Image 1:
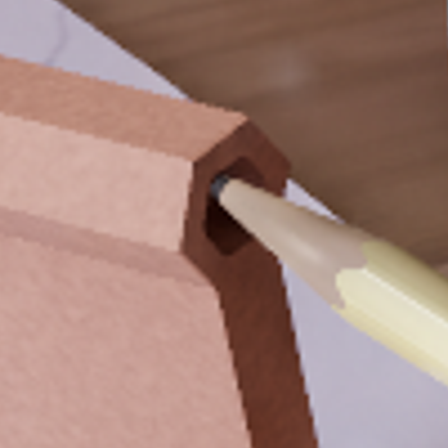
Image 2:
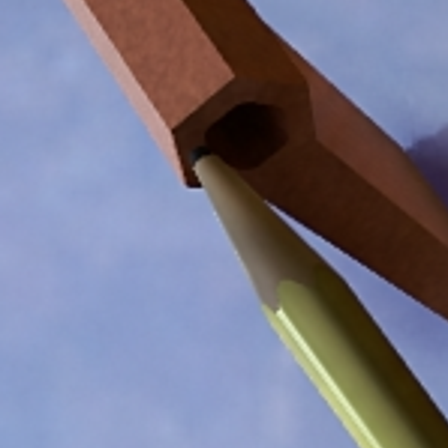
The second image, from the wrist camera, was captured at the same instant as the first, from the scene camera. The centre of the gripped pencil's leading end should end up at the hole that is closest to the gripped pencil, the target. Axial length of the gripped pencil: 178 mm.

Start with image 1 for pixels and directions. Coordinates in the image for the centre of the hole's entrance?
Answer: (235, 206)

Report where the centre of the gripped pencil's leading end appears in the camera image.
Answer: (214, 182)

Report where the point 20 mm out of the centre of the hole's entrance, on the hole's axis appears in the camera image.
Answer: (424, 254)

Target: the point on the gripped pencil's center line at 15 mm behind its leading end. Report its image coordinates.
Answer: (353, 271)

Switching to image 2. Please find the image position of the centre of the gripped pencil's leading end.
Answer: (195, 148)

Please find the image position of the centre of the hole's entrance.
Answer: (247, 136)

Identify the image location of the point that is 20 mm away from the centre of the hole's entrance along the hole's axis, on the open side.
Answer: (349, 284)

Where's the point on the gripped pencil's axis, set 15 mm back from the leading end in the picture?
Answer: (293, 281)

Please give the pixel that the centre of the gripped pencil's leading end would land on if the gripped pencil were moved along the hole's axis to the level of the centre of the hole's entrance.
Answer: (188, 137)

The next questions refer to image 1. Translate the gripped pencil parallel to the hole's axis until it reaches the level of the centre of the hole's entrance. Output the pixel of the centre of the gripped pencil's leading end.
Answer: (200, 179)

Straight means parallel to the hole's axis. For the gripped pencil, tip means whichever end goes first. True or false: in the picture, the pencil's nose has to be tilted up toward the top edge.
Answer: False

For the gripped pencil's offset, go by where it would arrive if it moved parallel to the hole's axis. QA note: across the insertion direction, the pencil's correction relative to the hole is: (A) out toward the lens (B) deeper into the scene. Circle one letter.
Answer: B

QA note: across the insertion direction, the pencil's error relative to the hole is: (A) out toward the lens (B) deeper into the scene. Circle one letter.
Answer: A

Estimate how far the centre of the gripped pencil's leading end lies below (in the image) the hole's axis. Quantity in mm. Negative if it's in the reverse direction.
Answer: -1

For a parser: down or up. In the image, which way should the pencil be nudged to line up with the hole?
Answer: down

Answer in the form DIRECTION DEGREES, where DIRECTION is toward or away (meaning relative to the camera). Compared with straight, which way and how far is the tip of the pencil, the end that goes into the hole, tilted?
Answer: toward 10

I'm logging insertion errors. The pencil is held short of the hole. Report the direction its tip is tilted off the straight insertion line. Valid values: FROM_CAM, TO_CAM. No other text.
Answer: TO_CAM
